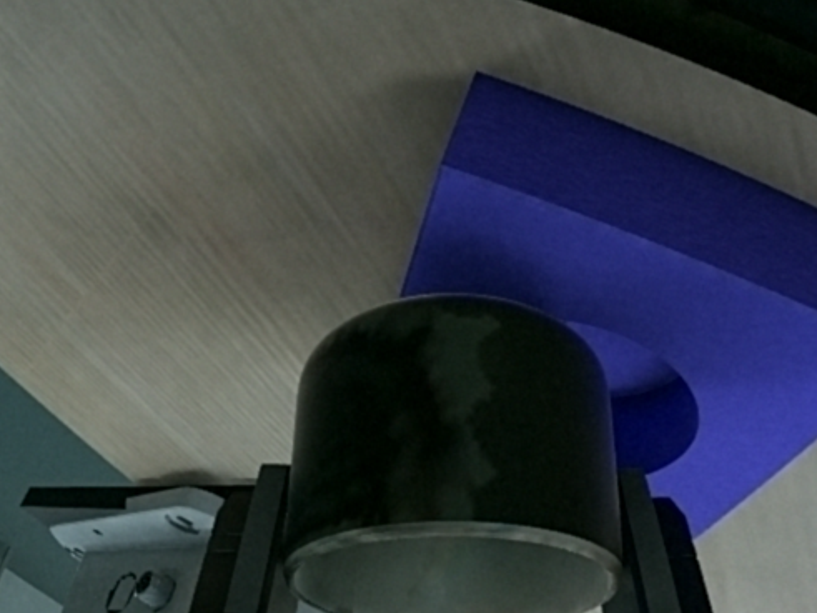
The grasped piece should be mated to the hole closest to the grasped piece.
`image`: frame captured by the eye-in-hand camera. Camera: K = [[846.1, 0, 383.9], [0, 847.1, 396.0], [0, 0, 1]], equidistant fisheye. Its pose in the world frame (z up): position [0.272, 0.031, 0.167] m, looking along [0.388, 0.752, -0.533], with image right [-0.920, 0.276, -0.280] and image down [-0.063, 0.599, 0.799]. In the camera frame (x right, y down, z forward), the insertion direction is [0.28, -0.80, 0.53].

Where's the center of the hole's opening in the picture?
(563, 410)

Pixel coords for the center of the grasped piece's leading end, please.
(453, 369)

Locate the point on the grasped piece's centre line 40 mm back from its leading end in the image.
(452, 570)

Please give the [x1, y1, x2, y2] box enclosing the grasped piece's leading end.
[316, 287, 589, 432]

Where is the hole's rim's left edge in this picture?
(430, 377)

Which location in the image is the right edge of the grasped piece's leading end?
(586, 374)

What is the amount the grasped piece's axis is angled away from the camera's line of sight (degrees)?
58°

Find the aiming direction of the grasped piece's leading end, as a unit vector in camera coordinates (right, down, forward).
[0.04, -0.86, 0.51]

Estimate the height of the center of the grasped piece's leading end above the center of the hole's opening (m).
0.0145 m

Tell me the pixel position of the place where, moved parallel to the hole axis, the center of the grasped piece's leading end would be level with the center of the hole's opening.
(470, 313)

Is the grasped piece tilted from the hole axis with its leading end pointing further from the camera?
no

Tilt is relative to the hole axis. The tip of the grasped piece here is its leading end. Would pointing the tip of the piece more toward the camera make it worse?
Yes

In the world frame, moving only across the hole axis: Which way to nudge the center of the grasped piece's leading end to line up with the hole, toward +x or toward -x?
-x

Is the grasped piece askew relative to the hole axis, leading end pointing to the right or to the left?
left

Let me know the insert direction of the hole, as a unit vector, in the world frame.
[0.00, 0.00, -1.00]

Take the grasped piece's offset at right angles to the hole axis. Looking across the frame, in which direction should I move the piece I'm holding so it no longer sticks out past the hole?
To the right.

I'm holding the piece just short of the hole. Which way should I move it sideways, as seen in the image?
Right.

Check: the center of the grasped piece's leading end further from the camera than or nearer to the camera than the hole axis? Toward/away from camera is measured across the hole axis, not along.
nearer

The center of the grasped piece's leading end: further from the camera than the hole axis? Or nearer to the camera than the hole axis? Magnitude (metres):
nearer, 0.0254 m
